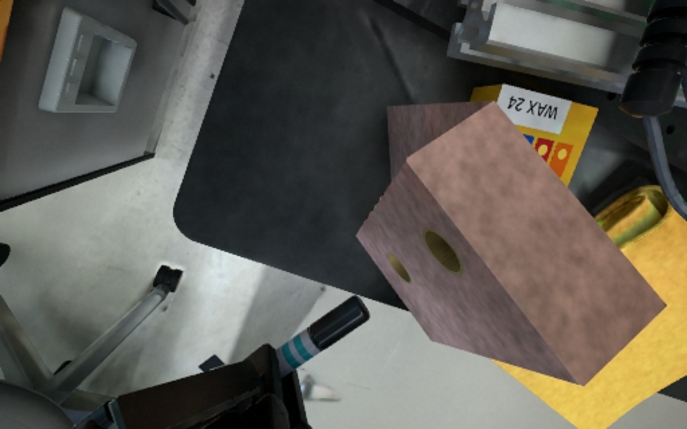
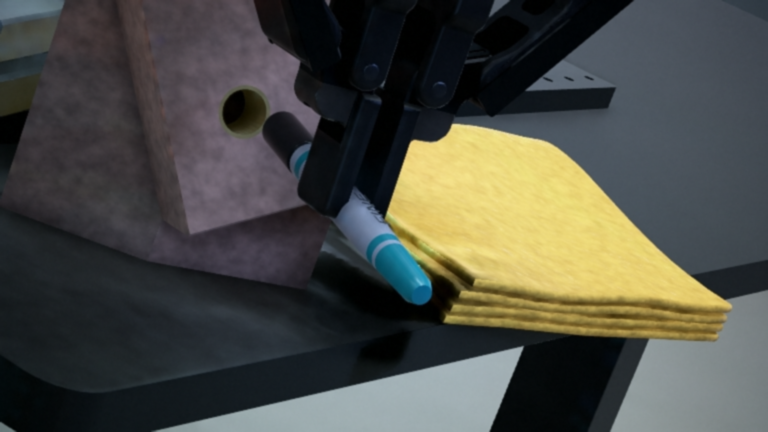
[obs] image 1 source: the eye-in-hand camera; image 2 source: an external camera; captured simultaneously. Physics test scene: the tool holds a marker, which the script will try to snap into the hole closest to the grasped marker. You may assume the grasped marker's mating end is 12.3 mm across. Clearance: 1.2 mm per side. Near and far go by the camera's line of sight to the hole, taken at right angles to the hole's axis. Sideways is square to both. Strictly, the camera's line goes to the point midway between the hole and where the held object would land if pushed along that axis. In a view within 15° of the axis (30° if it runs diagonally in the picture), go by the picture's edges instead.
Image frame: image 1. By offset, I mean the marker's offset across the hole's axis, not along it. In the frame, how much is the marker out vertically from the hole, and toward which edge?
4 mm, toward the bottom edge
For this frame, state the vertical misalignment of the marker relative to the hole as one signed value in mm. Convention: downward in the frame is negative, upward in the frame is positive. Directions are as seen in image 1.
-4 mm
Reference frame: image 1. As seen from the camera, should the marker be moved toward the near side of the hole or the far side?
near
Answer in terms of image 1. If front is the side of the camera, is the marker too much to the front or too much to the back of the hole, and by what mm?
Too much to the back, 3 mm.
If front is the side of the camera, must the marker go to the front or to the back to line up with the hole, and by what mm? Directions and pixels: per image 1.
To the front, 3 mm.
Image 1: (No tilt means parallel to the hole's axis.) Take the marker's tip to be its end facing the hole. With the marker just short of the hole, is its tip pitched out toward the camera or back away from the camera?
Out toward the camera
